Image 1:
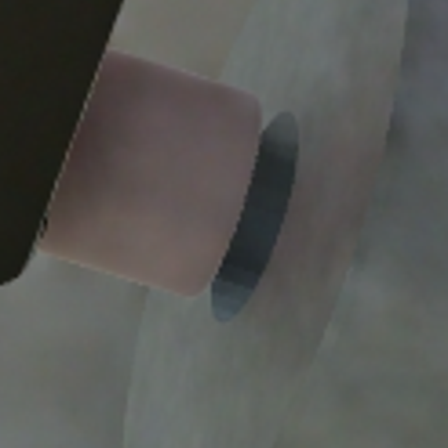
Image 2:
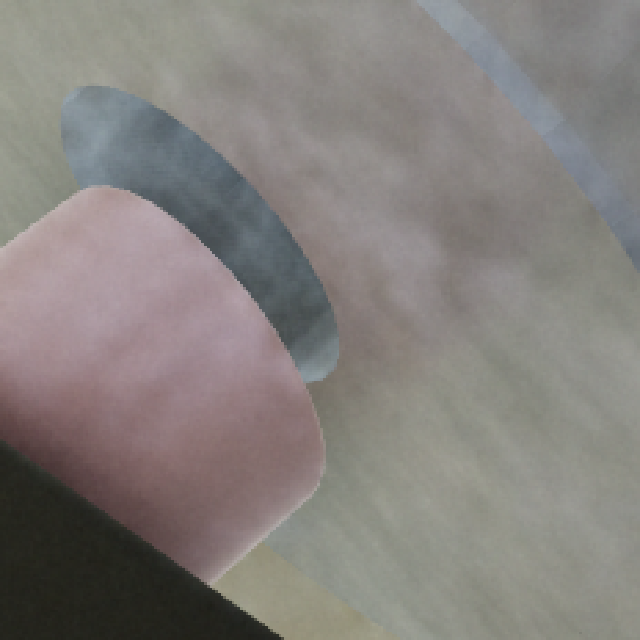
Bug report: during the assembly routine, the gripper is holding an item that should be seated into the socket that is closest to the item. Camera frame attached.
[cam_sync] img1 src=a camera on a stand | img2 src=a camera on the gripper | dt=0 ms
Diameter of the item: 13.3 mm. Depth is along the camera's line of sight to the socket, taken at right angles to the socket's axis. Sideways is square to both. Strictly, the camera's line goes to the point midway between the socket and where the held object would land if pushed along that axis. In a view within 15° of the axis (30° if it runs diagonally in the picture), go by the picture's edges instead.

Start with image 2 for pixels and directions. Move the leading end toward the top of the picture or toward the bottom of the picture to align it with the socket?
Up
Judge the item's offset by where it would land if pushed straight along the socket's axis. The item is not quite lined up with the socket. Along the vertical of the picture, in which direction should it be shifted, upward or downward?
Upward
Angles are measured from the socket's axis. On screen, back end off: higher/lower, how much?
Higher, 5°
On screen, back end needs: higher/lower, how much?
Lower, 5°
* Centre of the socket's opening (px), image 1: (253, 216)
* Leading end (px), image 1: (229, 197)
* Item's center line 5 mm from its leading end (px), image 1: (151, 173)
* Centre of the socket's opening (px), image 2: (191, 234)
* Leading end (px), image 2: (199, 332)
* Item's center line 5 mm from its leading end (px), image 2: (95, 416)
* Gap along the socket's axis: 0.0025 m
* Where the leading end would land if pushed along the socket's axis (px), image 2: (244, 288)
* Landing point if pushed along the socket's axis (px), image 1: (267, 210)
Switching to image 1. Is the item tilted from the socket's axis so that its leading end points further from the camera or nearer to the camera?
Nearer
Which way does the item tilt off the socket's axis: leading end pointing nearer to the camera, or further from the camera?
Nearer
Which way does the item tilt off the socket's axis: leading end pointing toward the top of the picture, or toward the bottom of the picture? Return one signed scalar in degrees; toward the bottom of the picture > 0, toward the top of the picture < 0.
-1
